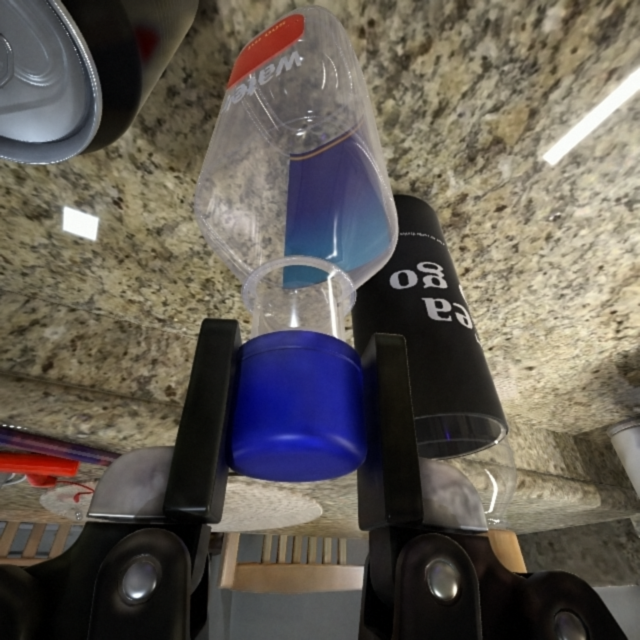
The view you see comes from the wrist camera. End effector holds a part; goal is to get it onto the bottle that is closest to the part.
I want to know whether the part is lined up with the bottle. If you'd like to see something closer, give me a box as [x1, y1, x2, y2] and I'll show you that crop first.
[130, 230, 420, 520]
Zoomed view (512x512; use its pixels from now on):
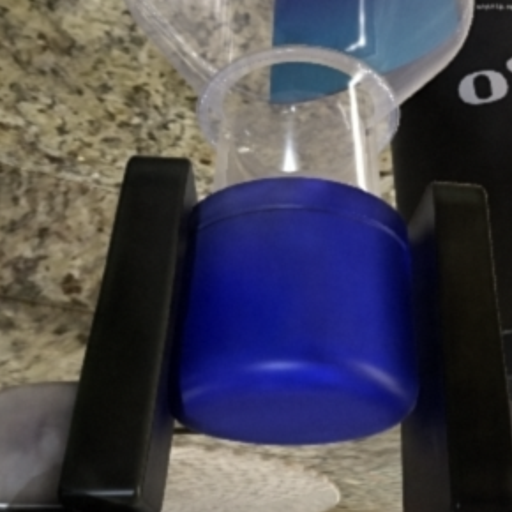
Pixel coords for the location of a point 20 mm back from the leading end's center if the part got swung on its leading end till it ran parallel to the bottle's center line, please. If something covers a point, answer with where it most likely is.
(292, 389)
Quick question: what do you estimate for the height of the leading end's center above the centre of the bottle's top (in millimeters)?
5.9 mm
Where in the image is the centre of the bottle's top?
(296, 220)
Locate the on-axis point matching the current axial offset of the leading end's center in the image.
(296, 256)
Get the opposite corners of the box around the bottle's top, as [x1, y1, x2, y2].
[209, 170, 382, 261]
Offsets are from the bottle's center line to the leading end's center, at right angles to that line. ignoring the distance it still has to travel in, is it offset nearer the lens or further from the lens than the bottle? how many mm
nearer the lens, 4.5 mm
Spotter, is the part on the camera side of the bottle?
Yes
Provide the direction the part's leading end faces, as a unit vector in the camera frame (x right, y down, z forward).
[-0.01, -0.80, 0.60]
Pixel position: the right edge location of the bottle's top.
(383, 222)
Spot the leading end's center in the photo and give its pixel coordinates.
(295, 240)
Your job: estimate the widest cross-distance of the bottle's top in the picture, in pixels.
173 px
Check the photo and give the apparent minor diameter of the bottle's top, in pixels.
91 px
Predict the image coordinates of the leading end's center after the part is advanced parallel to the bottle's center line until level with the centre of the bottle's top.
(295, 204)
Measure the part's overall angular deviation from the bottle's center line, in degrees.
1°
